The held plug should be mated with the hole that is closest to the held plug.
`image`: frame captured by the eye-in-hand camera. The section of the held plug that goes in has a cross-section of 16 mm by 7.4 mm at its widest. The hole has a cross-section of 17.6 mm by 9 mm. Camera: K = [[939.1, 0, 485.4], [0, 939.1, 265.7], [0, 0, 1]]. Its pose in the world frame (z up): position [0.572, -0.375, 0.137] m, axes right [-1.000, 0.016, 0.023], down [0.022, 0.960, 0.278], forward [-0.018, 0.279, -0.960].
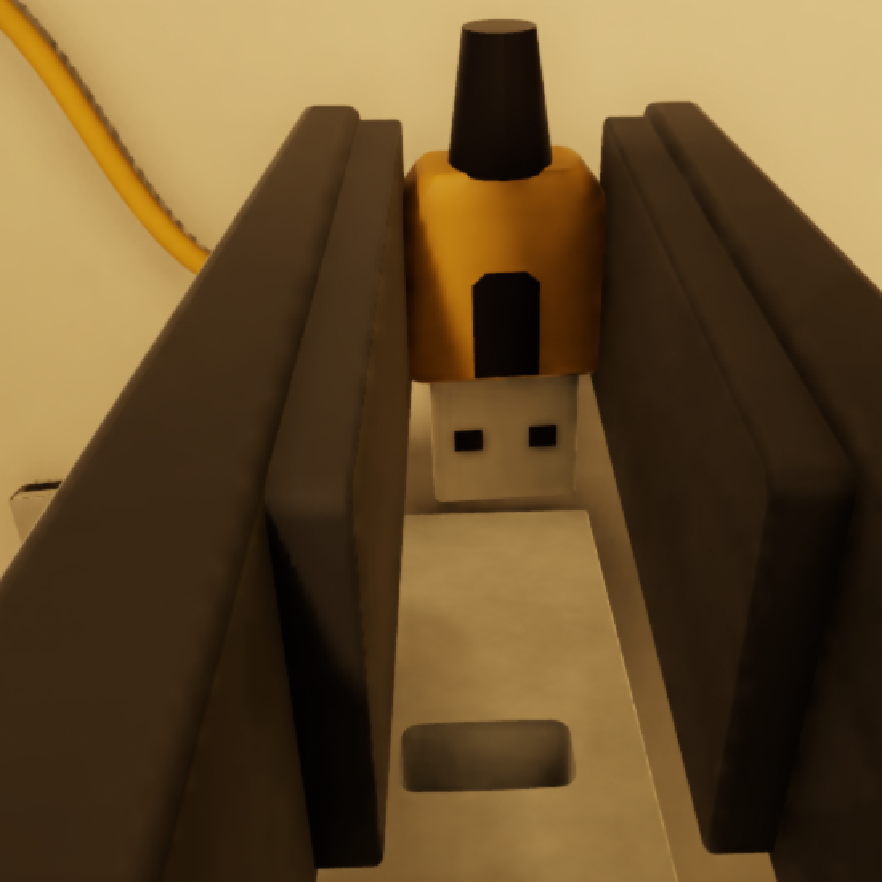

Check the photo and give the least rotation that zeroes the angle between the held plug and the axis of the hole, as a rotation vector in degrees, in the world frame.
[9, 0, 0]

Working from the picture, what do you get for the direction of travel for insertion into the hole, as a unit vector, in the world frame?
[0.00, 1.00, 0.00]

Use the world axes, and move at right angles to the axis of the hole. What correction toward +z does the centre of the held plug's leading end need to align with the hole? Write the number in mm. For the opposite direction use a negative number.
-4.5

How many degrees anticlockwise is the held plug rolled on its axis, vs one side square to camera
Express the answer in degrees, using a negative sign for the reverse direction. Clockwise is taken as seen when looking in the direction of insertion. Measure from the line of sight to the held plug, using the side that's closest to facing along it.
5

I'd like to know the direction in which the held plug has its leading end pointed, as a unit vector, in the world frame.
[0.00, 0.99, -0.15]

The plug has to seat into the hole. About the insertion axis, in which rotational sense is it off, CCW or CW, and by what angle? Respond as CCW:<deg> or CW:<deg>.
CCW:3

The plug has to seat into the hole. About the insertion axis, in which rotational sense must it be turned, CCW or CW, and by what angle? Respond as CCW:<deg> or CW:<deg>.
CW:3

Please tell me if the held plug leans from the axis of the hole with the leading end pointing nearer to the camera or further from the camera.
further

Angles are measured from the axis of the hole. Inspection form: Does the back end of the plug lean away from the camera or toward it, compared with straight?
The back end leans 9° toward the camera.

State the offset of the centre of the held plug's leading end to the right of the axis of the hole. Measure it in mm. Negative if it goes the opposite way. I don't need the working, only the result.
2.0

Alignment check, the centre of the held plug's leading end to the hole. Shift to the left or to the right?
left

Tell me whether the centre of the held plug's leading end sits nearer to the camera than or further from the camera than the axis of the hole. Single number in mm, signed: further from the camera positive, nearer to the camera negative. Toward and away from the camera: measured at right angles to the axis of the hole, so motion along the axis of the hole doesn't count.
-4.4

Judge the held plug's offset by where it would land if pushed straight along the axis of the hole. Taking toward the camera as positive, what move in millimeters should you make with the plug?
-4.4 mm

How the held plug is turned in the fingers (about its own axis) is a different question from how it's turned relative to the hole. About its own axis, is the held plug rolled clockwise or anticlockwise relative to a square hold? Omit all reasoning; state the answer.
anticlockwise
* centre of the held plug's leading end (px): (503, 482)
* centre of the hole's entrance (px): (486, 754)
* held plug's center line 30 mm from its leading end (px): (500, 150)
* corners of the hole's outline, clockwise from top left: (401, 723), (568, 718), (578, 787), (396, 793)
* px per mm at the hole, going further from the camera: 7.7
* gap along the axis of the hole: 33.1 mm
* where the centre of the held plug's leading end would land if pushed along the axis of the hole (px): (507, 789)
